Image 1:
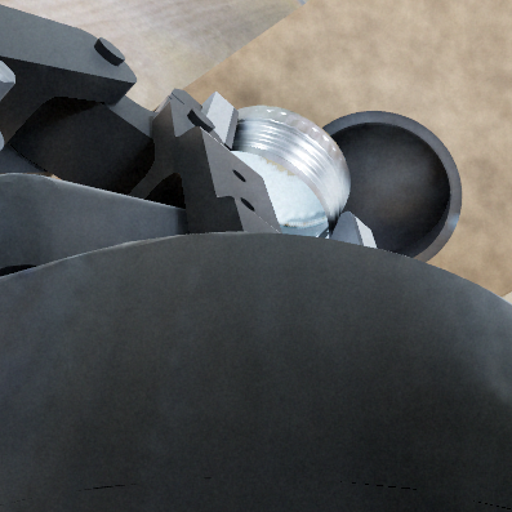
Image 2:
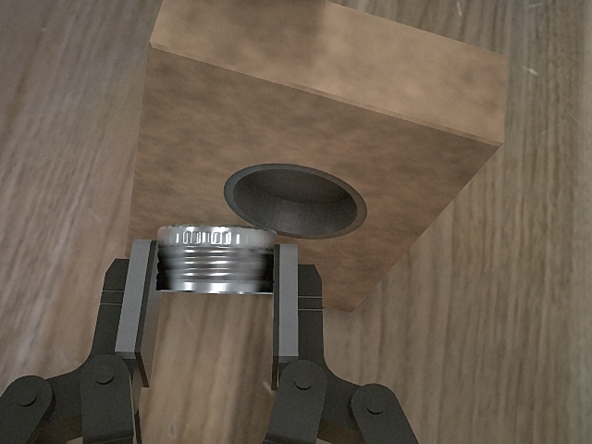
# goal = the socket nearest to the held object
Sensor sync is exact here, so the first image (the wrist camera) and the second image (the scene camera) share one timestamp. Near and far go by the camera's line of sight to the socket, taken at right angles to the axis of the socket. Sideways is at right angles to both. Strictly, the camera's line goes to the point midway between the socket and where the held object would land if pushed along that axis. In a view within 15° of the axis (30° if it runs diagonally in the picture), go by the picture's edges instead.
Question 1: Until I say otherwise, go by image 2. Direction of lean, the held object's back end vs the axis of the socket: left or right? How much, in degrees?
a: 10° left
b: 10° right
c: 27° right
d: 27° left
b

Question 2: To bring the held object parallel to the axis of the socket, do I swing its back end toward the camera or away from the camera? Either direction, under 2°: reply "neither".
Toward

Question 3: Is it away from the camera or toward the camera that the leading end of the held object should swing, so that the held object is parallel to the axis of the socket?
Away

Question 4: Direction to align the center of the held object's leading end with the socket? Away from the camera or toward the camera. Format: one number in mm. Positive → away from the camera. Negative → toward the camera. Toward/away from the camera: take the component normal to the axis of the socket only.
-11.6

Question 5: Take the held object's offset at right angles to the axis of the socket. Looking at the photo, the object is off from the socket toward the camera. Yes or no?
No
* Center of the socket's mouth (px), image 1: (375, 196)
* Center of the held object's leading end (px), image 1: (279, 167)
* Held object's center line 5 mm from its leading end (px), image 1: (272, 180)
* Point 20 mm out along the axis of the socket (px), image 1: (367, 222)
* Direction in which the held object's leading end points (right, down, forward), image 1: [0.26, -0.63, 0.73]
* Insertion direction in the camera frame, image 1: [0.11, -0.31, 0.95]
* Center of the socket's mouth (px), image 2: (294, 204)
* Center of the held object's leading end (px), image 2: (217, 229)
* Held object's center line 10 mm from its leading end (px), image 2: (216, 263)
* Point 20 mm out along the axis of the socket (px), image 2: (283, 265)
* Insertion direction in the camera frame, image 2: [0.16, -0.86, 0.48]
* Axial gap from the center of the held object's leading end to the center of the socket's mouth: 7.3 mm
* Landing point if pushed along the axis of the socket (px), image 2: (223, 208)
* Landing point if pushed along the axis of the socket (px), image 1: (284, 160)
